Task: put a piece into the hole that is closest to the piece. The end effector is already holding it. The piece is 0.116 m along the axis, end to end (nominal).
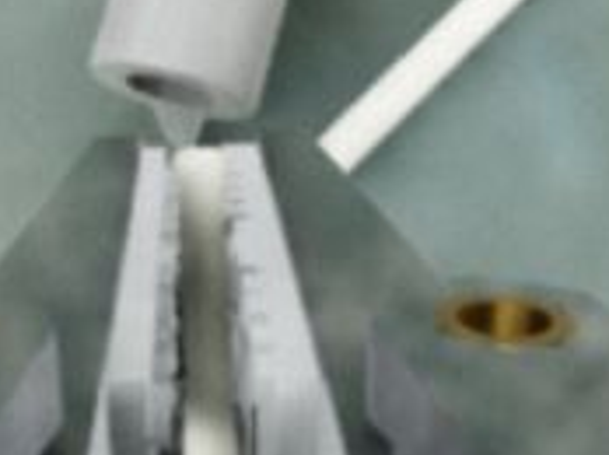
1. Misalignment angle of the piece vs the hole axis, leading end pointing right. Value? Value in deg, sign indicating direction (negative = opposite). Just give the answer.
-16
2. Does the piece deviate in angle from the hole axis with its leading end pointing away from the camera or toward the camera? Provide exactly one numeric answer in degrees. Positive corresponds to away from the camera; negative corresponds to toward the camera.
10
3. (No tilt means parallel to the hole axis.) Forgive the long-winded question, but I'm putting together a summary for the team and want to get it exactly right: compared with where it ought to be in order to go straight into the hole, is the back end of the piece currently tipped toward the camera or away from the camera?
Toward
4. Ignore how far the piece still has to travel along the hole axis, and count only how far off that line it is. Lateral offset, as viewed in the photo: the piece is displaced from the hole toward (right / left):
Right
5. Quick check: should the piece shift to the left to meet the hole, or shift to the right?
It should shift to the left.
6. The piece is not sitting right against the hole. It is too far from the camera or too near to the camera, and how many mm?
Too near to the camera, by 7 mm.
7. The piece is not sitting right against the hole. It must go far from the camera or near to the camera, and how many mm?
Far from the camera, by 7 mm.
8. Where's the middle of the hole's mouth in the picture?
[171, 91]
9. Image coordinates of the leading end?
[200, 156]
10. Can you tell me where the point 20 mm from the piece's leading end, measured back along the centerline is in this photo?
[207, 365]
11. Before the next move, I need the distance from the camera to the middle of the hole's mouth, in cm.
11.9 cm
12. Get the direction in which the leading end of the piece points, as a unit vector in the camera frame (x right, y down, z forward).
[-0.03, -0.99, 0.11]
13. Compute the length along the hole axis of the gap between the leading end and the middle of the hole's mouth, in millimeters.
7 mm
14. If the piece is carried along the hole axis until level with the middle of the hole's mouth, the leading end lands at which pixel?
[219, 88]
